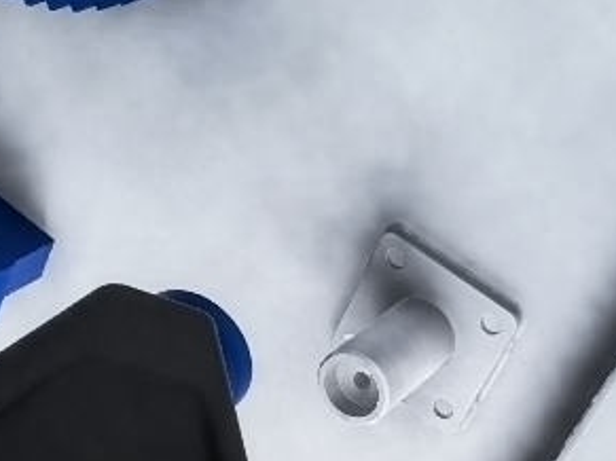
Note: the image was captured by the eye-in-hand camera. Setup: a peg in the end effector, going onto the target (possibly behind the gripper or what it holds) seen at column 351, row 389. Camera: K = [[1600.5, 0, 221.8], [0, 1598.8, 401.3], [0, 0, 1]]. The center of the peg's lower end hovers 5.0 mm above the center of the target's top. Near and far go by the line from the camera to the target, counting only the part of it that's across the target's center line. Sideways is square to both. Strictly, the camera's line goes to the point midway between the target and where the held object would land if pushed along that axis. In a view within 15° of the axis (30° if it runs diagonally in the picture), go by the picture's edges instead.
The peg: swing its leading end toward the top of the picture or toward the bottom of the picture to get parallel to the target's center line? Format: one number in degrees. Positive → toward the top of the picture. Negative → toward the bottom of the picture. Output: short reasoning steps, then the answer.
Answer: Leading end at (194, 350)
10 mm back along its center line: (142, 395)
If it were straight, that would be at (136, 388)
The difference has a component of 8.7 px toward the bottom of the picture
At about 10.18 px/mm, that's 8.7 / 10.18 = 0.9 mm
Its tail end leans asin(0.9 / 10) = 5° that way, so its leading end points toward the top of the picture
Answer: -5
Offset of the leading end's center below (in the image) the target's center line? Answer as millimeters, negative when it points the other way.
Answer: -12.6
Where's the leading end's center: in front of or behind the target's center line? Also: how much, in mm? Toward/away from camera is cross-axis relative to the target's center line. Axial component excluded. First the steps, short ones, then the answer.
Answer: Leading end at (194, 350), target at (351, 389)
Gap along the axis ≈ 5.0 mm
Pushed straight on, it lands at (221, 332)
Its miss has a component of 71.9 px away from the viewer
Scale that way ≈ 7.42 px/mm
Offset = 71.9 / 7.42 = 9.7 mm
Answer: 9.7 mm behind
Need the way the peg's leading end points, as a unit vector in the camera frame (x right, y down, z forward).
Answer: [0.49, -0.46, 0.74]
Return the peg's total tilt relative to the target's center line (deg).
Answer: 5
